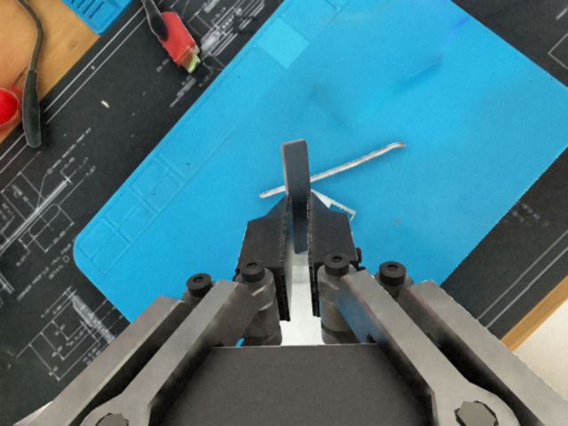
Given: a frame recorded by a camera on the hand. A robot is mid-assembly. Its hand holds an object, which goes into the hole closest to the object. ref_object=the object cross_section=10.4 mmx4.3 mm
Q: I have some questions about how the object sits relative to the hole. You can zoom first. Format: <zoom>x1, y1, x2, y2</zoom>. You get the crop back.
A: <zoom>240, 160, 360, 280</zoom>
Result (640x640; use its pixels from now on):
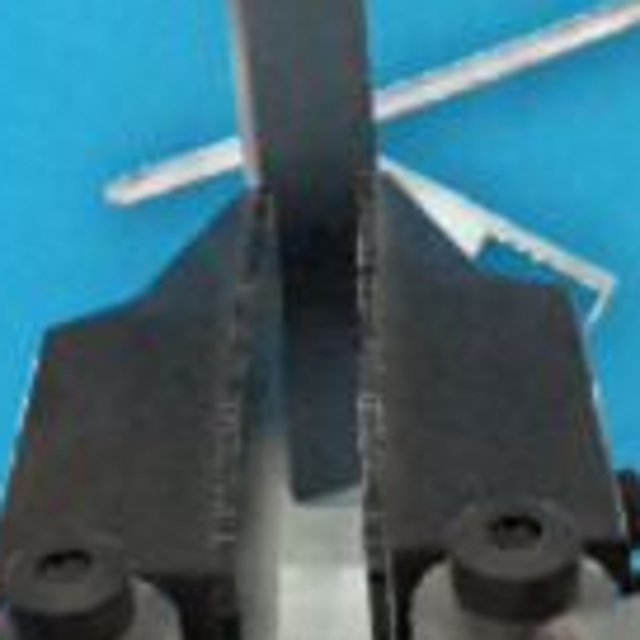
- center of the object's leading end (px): [341, 479]
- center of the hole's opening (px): [312, 535]
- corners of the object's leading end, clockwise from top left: [275, 484], [386, 451], [407, 474], [293, 508]
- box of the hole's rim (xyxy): [215, 505, 405, 567]
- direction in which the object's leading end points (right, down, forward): [0.11, 0.90, 0.43]
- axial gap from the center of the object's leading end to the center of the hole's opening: 2 mm
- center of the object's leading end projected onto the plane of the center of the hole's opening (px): [341, 503]
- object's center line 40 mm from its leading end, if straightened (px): [325, 21]
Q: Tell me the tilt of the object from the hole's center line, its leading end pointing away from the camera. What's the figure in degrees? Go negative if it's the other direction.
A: 0.6
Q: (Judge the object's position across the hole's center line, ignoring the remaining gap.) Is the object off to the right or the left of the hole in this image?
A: The right
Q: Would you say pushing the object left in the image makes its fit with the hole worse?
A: No
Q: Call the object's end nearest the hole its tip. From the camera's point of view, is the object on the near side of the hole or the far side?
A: The far side.
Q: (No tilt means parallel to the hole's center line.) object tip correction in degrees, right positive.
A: -3.4
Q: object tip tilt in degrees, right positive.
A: 3.4
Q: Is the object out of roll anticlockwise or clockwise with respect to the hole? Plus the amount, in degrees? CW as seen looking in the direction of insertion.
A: anticlockwise, 26.3°
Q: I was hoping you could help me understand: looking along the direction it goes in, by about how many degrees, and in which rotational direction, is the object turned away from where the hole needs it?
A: 26.3° counterclockwise
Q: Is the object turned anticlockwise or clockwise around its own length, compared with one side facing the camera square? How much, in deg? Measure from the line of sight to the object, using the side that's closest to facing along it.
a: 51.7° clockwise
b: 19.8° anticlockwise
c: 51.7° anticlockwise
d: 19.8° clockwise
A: b
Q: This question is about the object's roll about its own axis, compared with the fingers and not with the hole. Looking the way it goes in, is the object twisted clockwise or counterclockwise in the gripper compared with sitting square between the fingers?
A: It's twisted counterclockwise in the gripper.
